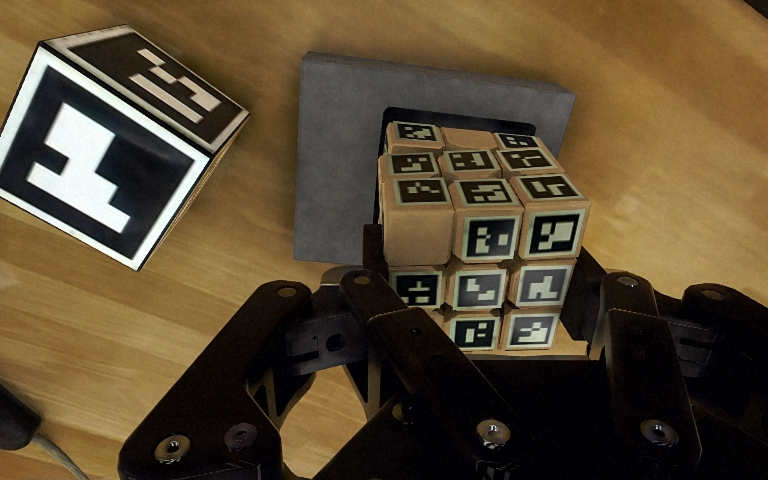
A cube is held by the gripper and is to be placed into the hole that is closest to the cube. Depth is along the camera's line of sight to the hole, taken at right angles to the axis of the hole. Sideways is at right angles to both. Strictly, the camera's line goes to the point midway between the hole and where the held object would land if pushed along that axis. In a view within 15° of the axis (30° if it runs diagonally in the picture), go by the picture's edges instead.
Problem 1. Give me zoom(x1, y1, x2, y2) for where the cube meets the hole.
zoom(240, 0, 590, 350)
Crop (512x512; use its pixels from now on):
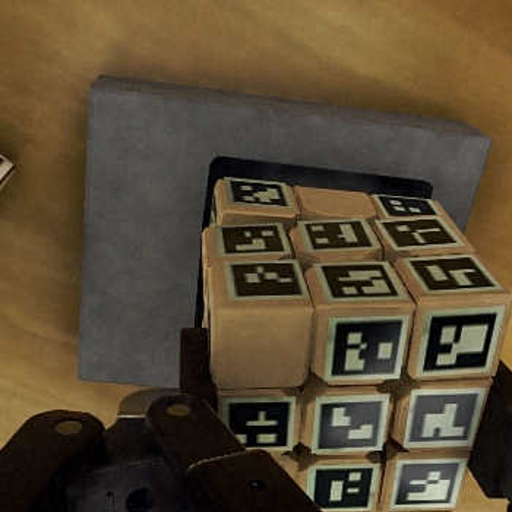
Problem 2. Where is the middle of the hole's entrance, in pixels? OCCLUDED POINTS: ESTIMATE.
[304, 274]
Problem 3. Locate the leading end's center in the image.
[309, 285]
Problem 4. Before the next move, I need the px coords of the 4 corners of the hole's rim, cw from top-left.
[211, 154], [437, 182], [382, 376], [185, 357]
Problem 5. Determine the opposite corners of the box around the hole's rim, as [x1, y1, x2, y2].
[185, 154, 437, 376]
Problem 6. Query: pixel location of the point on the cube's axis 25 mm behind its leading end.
[322, 338]
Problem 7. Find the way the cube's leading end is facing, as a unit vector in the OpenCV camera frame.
[-0.01, -0.58, 0.82]
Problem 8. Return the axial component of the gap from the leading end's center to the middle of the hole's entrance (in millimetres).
9.9
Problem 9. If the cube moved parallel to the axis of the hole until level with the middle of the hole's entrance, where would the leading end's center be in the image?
[303, 271]
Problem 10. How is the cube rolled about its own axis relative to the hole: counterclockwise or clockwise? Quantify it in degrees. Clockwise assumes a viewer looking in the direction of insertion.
1 degree counterclockwise
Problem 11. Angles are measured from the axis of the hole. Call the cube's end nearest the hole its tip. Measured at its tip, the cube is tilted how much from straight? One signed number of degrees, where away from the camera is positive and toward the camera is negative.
-6°
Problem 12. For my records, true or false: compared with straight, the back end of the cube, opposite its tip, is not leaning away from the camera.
False
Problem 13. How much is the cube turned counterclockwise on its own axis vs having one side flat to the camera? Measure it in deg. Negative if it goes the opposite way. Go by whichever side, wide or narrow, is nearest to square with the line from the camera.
-23
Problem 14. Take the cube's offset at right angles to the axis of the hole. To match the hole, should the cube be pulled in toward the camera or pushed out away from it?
Pushed out
